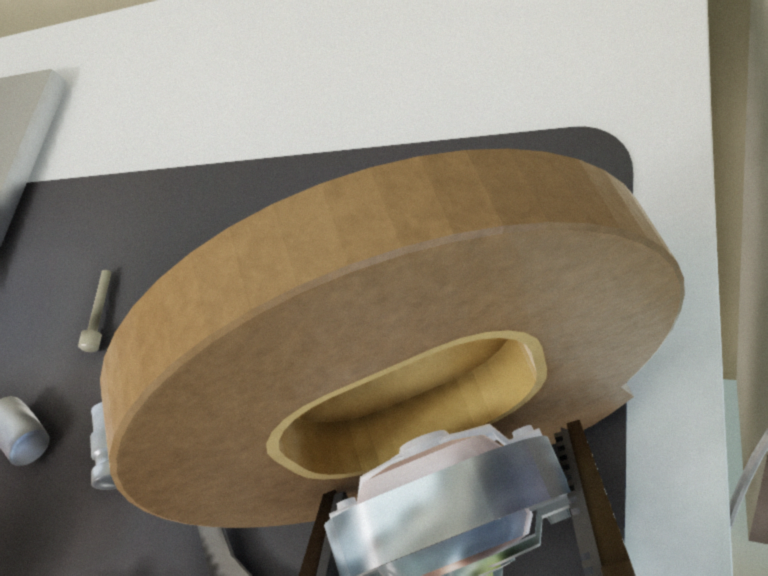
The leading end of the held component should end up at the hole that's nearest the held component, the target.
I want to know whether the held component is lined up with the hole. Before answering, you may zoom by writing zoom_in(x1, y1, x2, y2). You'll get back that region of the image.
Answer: zoom_in(200, 126, 650, 576)
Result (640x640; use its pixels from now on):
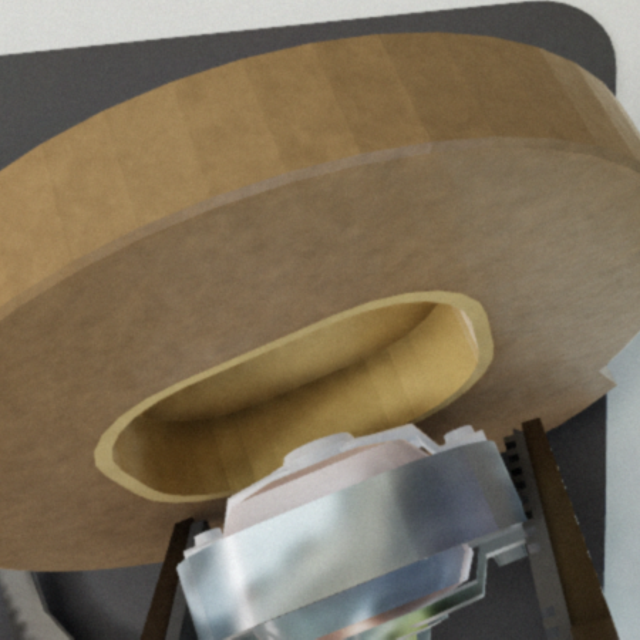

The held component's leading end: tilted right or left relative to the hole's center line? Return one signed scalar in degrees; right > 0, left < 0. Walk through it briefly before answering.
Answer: Leading end at (316, 446)
30 mm back along its center line: (377, 606)
If it were straight, that would be at (373, 605)
The difference has a component of 3.2 px right
At about 5.76 px/mm, that's 3.2 / 5.76 = 0.6 mm
Its tail end leans asin(0.6 / 30) = 1° that way, so its leading end points left
So: -1

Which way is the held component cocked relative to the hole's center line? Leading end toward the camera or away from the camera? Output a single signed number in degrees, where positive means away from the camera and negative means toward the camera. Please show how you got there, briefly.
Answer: If it were straight, the held component would be seen about 71° from end-on
It's seen about 81° from end-on
Its tail end leans 81 - 71 = 10° away from the camera, so its leading end points toward the camera
So: -10

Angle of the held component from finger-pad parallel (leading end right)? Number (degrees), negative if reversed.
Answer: -7

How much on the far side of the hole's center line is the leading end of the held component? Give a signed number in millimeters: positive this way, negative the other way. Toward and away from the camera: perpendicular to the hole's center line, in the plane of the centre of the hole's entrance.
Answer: 15.6

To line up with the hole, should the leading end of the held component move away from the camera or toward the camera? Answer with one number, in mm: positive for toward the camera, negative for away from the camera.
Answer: 15.6
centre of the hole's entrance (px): (303, 409)
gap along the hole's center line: 1.6 mm
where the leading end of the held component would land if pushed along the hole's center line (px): (314, 438)
